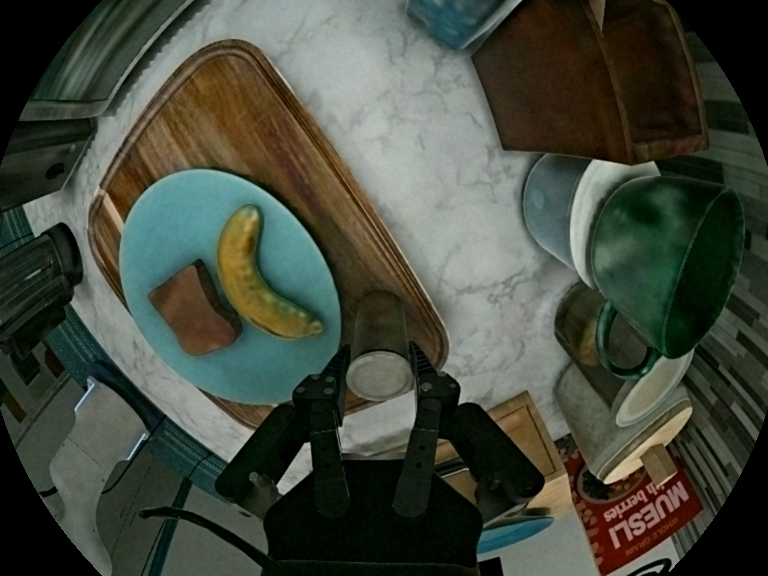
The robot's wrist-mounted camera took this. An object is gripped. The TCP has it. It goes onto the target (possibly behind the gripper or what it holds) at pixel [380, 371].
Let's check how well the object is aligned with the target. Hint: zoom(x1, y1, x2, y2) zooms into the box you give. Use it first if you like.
zoom(320, 290, 430, 400)
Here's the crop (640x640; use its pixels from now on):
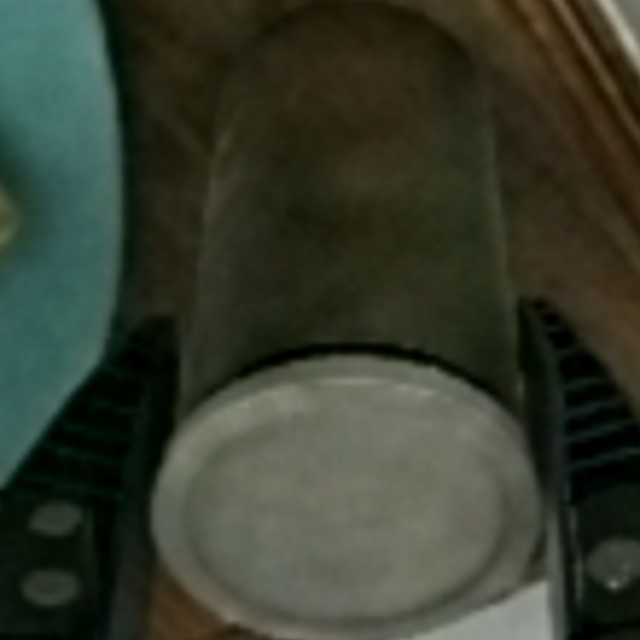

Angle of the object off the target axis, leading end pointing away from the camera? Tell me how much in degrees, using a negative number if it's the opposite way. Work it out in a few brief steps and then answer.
If it were straight, the object would be seen about 44° from end-on
It's seen about 46° from end-on
Its tail end leans 46 - 44 = 2° away from the camera, so its leading end points toward the camera
=> -2
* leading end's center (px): (347, 495)
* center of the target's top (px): (352, 474)
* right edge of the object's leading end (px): (540, 493)
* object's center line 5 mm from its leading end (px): (347, 528)
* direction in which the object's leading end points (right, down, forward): [-0.01, -0.47, 0.88]
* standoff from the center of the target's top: 2.8 mm
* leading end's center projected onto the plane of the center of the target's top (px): (347, 477)
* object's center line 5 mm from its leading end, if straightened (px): (347, 527)
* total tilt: 2°
